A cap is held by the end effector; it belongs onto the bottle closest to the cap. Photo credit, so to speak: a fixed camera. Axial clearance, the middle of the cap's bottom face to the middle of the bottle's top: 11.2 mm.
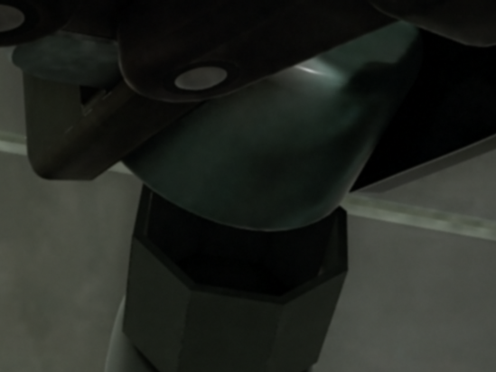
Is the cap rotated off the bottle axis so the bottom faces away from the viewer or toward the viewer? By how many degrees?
toward, 2 degrees

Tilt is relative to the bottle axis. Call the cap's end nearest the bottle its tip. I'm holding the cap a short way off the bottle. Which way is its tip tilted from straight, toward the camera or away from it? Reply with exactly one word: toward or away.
toward

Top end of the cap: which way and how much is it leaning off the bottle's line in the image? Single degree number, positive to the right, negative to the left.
12°

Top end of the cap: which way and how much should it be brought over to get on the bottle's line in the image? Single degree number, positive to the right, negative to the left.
-12°

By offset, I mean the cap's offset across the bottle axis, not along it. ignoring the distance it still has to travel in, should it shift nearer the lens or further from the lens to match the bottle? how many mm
nearer the lens, 2.5 mm

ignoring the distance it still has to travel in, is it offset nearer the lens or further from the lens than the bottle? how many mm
further from the lens, 2.5 mm

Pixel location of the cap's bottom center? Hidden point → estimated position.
(219, 138)

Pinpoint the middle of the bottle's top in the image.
(242, 222)

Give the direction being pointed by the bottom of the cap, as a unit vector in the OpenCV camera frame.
[-0.35, 0.63, 0.70]

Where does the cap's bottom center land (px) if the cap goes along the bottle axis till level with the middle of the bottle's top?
(208, 204)

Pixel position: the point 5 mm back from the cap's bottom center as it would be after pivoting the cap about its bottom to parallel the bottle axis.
(225, 106)

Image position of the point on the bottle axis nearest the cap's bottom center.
(256, 157)
